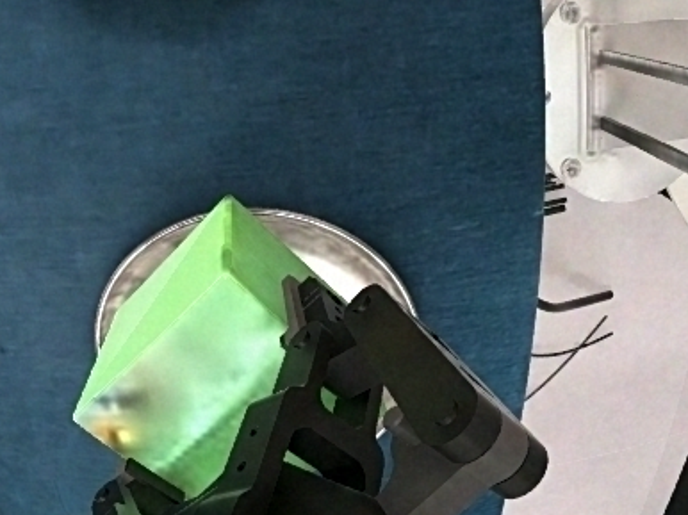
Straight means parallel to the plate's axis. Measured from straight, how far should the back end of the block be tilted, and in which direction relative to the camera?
2°, away from the camera
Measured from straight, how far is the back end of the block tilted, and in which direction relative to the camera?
2°, toward the camera
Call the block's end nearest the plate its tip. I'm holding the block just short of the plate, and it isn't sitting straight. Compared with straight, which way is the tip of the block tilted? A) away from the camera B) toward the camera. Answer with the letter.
A
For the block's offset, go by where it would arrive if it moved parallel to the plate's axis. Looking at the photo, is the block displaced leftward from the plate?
Yes
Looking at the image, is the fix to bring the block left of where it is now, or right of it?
The fix is to bring it right.
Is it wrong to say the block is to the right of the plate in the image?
Yes
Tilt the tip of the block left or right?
Right
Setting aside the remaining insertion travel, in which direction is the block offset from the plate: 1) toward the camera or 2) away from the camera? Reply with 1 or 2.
1
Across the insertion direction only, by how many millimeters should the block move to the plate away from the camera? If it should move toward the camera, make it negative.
+27.5 mm
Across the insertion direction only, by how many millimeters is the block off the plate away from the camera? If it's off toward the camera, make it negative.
-27.5 mm
